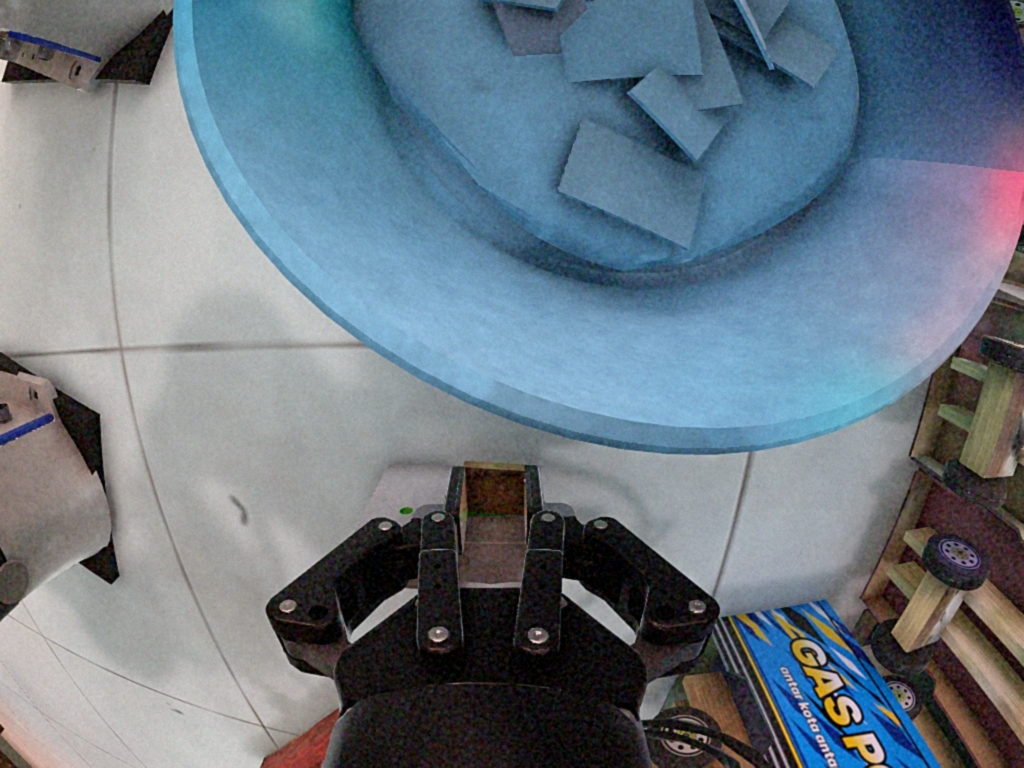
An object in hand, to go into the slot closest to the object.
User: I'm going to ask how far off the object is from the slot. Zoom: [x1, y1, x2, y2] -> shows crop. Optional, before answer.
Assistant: [430, 440, 540, 550]
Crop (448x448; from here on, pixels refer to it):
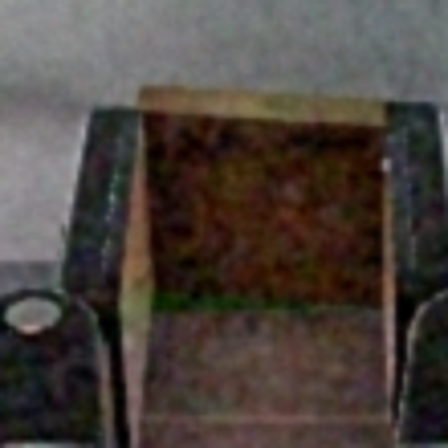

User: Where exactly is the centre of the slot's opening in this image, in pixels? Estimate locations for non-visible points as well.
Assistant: (273, 294)

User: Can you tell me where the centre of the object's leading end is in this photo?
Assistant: (269, 286)

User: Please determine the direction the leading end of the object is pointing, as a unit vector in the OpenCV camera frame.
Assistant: [0.00, 0.93, 0.36]

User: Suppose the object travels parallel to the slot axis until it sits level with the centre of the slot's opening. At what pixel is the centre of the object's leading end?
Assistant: (270, 294)

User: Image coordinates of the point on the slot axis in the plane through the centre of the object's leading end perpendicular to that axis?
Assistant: (273, 286)

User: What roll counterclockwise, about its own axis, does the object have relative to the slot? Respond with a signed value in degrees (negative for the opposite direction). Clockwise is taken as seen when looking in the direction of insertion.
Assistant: -6

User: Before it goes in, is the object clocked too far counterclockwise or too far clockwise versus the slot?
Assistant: clockwise

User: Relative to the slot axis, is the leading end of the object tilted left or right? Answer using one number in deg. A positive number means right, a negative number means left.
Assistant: -1

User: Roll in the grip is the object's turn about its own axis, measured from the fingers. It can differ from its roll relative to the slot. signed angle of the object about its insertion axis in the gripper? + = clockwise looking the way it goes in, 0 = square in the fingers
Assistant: +7°

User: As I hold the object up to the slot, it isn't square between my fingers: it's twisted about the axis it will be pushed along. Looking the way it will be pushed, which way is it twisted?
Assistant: Clockwise

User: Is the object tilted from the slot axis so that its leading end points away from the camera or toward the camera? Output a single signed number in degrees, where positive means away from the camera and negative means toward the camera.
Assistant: 4

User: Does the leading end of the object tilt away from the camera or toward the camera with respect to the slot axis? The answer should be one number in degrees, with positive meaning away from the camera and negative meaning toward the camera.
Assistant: 4
